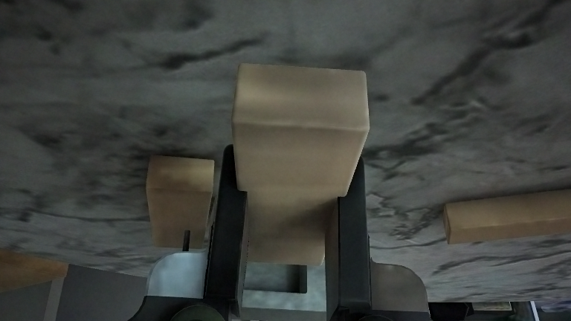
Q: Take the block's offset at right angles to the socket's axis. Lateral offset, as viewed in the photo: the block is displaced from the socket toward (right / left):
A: Left
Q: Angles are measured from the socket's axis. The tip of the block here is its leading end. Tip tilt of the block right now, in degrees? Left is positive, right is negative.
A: -10°
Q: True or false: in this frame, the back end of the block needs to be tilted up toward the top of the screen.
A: False
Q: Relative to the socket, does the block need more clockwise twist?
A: No.
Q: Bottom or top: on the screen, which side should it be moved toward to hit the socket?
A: top
